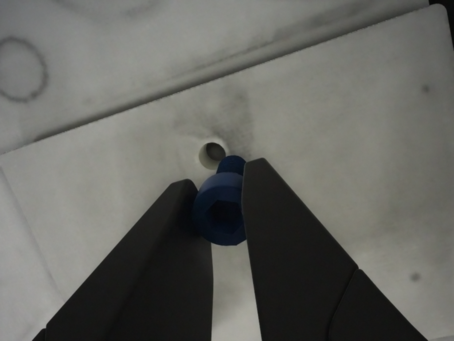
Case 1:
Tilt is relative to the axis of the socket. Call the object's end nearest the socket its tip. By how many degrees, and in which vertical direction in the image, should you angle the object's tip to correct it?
5° down
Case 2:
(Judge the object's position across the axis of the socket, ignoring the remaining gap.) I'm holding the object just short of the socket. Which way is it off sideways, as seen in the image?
Right.
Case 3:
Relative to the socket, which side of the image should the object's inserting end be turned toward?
Right
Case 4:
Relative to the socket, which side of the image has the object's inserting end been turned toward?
Left
